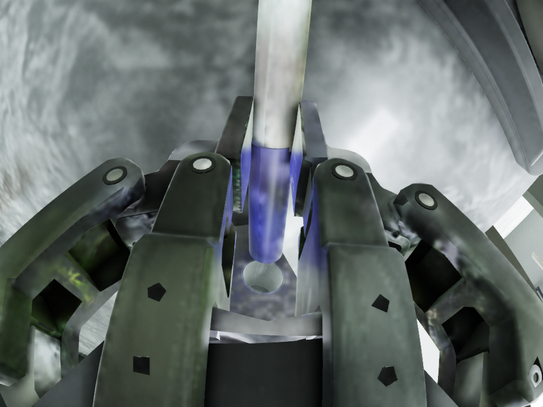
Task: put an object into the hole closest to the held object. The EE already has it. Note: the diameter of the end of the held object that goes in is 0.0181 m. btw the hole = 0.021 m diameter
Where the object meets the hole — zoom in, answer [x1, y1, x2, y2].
[140, 120, 360, 340]
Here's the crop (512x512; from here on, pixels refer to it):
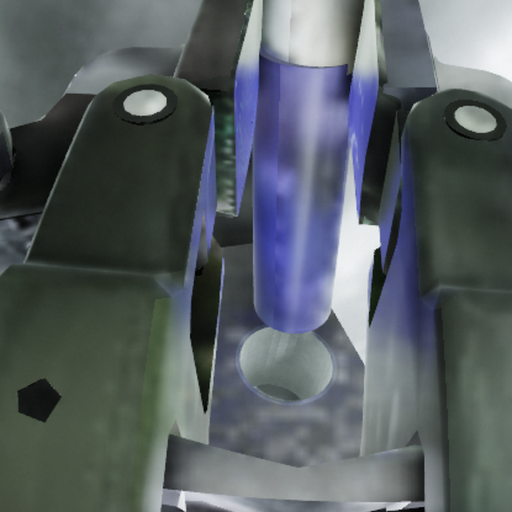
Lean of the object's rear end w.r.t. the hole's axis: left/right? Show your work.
Leading end at (292, 304)
50 mm back along its center line: (297, 113)
If it were straight, that would be at (343, 114)
The difference has a component of 44.4 px left
At about 5.75 px/mm, that's 44.4 / 5.75 = 7.7 mm
Its rear end leans asin(7.7 / 50) = 9° that way, so its leading end points right
Answer: Left
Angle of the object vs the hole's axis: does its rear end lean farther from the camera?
No
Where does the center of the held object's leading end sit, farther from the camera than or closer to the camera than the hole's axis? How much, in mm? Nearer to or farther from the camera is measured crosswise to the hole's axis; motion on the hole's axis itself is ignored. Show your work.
Leading end at (292, 304), hole at (286, 361)
Gap along the axis ≈ 7.3 mm
Pushed straight in, it lands at (287, 324)
Its miss has a component of 36.2 px farther from the camera
Scale that way ≈ 3.34 px/mm
Offset = 36.2 / 3.34 = 10.8 mm
Answer: Farther, 10.8 mm
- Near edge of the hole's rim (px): (276, 399)
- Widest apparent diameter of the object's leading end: 77 px
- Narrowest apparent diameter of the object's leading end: 59 px
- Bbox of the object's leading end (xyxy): [254, 275, 331, 335]
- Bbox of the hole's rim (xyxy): [240, 325, 332, 401]
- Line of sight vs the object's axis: 41°
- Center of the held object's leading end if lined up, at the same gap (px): (292, 342)
